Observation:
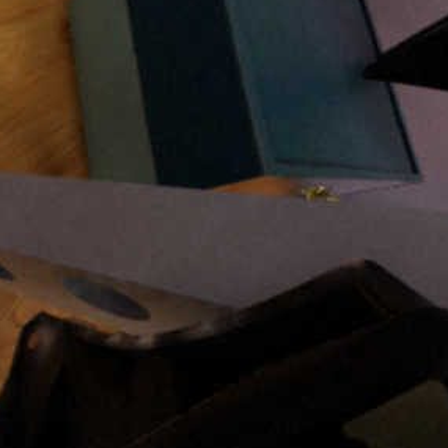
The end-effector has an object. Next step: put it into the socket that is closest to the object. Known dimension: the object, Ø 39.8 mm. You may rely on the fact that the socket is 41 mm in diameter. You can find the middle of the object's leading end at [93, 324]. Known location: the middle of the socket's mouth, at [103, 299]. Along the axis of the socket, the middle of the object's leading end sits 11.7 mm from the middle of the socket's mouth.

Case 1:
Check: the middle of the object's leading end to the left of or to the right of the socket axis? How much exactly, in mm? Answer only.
0.5 mm left
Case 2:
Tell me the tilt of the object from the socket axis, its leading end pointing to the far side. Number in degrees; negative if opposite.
-4
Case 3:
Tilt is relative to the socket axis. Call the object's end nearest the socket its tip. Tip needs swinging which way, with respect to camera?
Away from the camera.
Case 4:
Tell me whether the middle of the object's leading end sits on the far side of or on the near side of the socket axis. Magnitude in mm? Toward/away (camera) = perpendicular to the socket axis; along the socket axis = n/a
Hard to tell from this view: somewhere between 11.0 mm to the near side and 1.0 mm to the far side. I'd look again from closer, or from another side.
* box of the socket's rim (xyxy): [60, 276, 151, 321]
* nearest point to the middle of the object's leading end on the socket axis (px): [94, 326]
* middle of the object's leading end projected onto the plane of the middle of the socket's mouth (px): [103, 297]
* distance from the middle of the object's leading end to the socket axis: 3.9 mm
